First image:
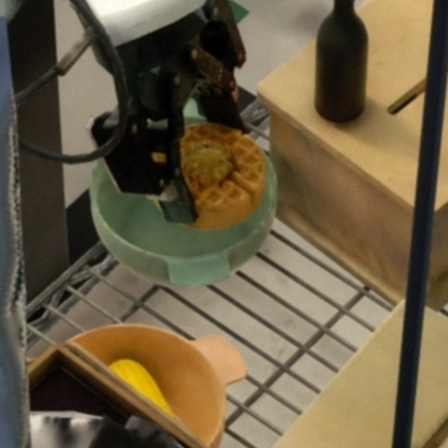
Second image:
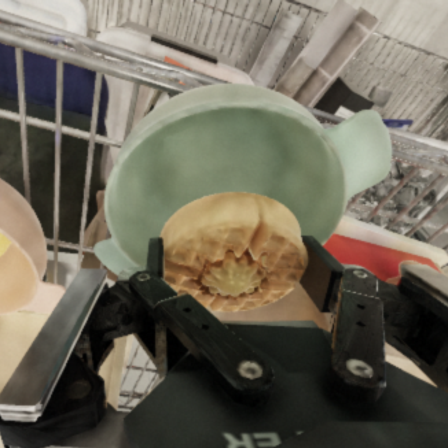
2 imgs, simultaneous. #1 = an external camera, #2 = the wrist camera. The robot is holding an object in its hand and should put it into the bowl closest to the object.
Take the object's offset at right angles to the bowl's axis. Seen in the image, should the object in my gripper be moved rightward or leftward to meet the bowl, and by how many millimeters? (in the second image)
Leftward, 1.5 mm

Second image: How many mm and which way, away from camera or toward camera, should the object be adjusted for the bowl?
15.7 mm toward the camera.

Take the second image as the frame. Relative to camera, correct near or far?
Near
